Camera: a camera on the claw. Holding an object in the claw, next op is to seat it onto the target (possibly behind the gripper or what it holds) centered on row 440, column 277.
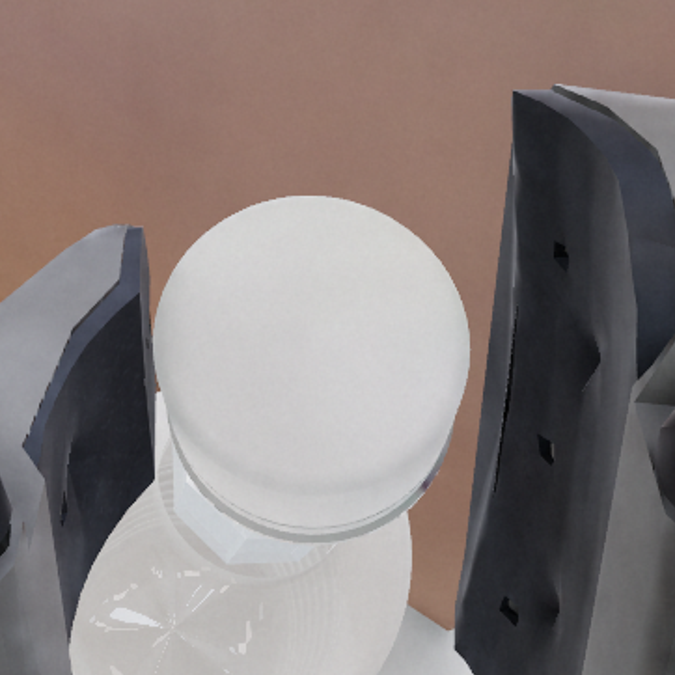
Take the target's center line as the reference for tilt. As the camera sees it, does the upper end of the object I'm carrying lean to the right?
No
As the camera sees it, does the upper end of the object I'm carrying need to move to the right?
Yes
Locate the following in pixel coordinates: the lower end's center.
(308, 394)
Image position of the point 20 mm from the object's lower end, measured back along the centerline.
(307, 328)
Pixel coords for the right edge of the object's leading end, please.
(452, 390)
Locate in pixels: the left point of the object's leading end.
(167, 398)
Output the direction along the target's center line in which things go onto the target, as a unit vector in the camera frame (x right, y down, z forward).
[-0.12, 0.53, 0.84]
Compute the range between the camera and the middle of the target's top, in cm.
13.4 cm
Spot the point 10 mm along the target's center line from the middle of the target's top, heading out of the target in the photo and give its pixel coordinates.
(291, 417)
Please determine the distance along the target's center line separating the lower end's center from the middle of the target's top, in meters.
0.0192 m
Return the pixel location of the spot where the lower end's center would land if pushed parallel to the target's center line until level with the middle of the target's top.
(279, 440)
